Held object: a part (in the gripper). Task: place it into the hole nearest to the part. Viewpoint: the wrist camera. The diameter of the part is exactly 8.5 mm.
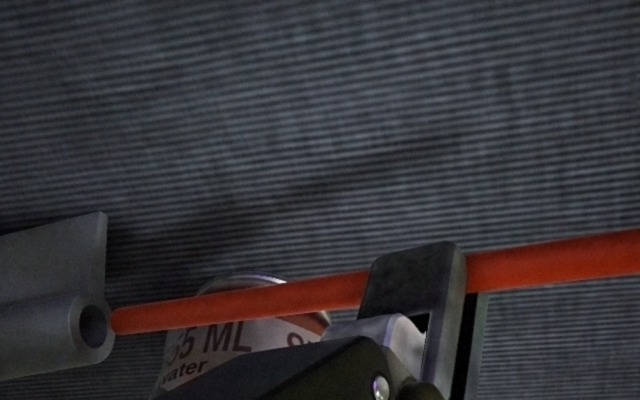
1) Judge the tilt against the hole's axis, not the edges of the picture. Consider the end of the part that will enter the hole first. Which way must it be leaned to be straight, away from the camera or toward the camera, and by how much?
Toward the camera, 18°
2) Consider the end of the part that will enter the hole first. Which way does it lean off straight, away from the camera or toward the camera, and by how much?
Away from the camera, 18°
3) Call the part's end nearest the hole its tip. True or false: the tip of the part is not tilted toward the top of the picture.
False
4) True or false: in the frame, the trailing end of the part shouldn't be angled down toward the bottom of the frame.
True
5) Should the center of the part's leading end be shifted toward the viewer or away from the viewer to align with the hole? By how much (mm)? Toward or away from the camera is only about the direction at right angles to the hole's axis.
2.2 mm toward
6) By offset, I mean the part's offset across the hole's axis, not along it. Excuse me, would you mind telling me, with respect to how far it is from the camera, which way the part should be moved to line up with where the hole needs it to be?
Nearer the camera
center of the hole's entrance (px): [93, 326]
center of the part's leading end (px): [120, 321]
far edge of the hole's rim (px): [106, 323]
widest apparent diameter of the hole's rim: 45 px
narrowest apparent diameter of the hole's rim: 28 px
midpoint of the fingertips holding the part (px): [428, 272]
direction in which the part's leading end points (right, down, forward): [-0.80, 0.19, 0.57]
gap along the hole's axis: 8.5 mm
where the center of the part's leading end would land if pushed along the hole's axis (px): [97, 325]
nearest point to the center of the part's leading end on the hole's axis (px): [116, 321]
